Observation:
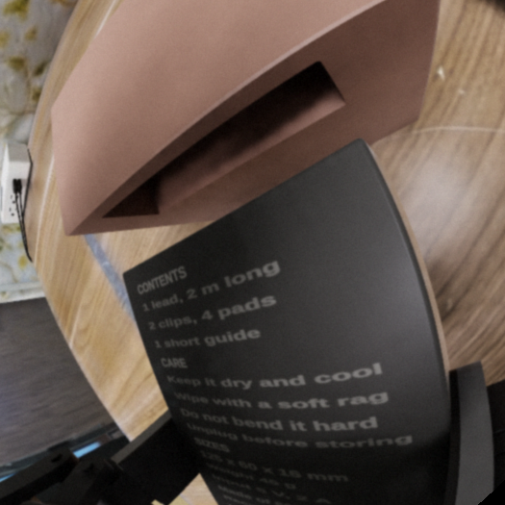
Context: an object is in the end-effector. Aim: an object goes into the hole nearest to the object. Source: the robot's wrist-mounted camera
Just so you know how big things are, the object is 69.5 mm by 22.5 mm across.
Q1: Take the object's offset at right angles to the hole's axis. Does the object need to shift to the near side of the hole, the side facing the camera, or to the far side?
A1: far

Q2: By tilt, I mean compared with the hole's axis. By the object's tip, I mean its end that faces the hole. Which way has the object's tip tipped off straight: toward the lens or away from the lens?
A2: Away from the lens, by 4°.

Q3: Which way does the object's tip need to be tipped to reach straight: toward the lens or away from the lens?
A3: Toward the lens, by 4°.
